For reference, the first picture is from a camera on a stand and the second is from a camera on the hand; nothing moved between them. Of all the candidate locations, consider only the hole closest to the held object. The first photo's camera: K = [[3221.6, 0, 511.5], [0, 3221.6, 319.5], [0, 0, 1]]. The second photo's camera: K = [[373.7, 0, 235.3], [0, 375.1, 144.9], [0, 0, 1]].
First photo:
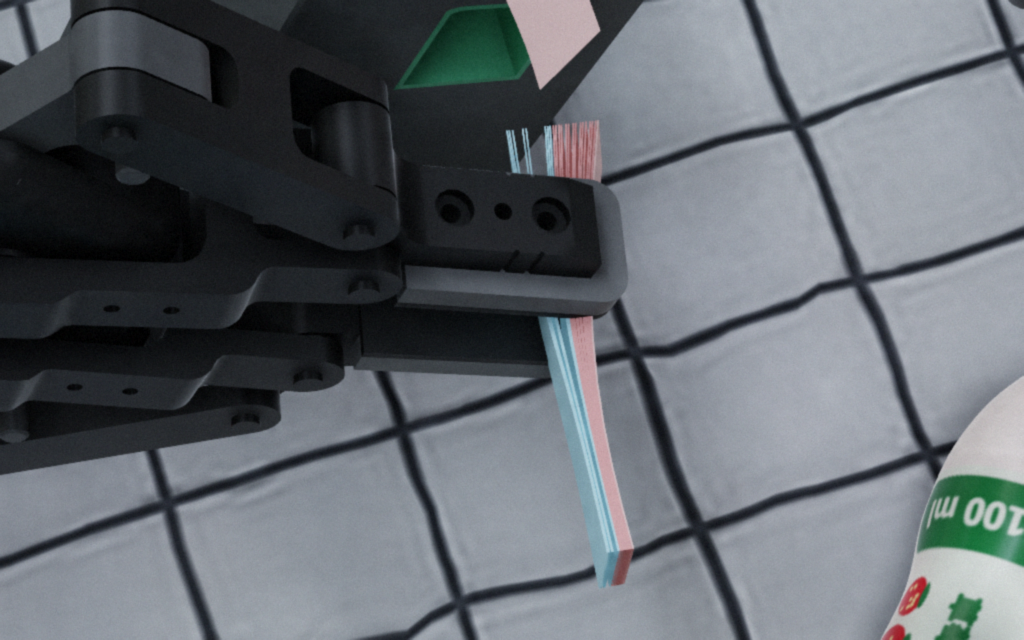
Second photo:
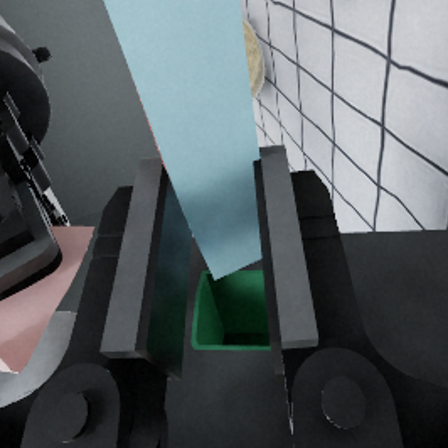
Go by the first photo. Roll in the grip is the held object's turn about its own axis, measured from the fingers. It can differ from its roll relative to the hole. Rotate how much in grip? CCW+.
-22°

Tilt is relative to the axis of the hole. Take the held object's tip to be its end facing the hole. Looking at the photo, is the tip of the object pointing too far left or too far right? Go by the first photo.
It's pointing too far right.

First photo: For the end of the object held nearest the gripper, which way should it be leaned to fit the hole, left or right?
right

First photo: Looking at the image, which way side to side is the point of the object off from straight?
Right

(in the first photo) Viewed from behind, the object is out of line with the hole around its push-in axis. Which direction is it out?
Counterclockwise

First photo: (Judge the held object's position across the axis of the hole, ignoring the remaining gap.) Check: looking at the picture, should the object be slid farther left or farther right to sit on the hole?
Farther left

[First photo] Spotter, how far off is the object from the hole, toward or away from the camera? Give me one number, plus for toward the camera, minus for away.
-3.8 mm

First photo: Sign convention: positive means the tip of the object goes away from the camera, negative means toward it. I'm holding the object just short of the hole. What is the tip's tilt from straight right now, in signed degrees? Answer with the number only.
3

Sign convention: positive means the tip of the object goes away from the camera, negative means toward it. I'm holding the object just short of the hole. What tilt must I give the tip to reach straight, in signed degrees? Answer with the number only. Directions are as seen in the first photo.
-3

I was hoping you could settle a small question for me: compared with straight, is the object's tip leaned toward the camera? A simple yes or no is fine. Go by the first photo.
No
